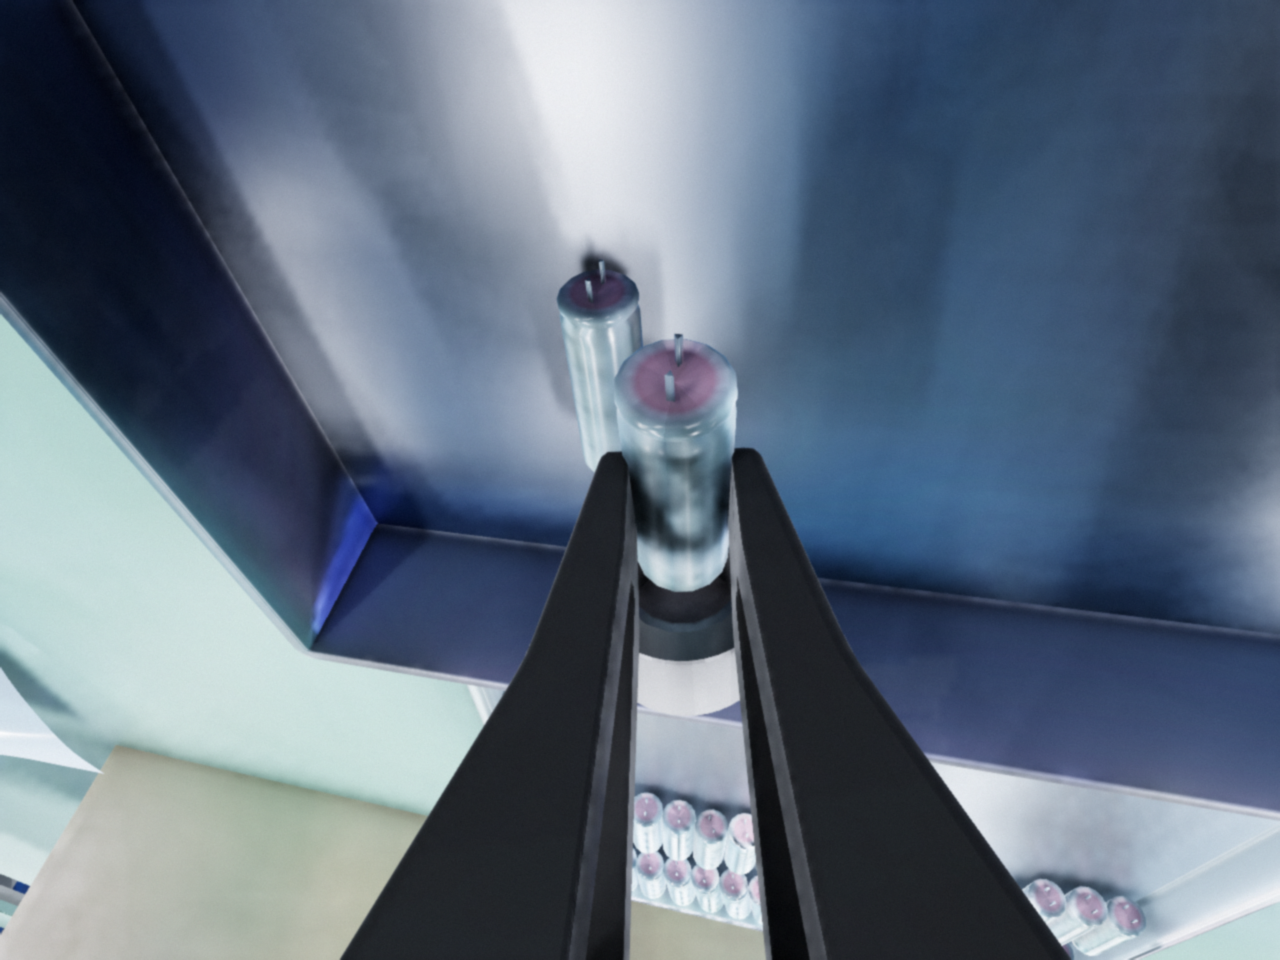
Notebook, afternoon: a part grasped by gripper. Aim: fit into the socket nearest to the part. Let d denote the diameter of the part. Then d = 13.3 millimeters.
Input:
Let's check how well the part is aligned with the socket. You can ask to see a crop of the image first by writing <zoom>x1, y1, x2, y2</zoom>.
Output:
<zoom>410, 240, 910, 740</zoom>
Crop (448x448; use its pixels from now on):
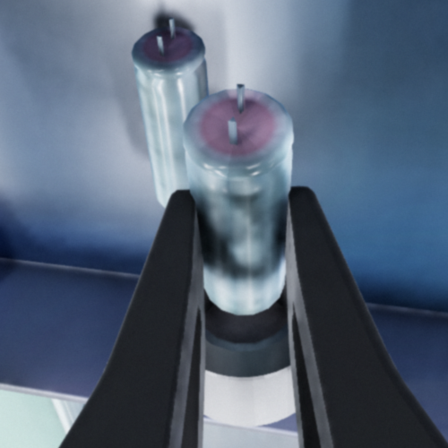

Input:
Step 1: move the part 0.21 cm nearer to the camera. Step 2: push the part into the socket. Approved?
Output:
No. Tilt the part's rear end 7° further from the camera, pivoting on its leading end. Then make that move, and guide it straight in.
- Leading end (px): (244, 280)
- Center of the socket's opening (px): (243, 299)
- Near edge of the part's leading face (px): (246, 317)
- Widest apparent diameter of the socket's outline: 100 px
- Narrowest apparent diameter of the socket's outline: 83 px
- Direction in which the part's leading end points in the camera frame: [0.06, 0.54, 0.84]
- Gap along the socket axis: 0.26 cm
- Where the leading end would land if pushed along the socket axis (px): (244, 289)
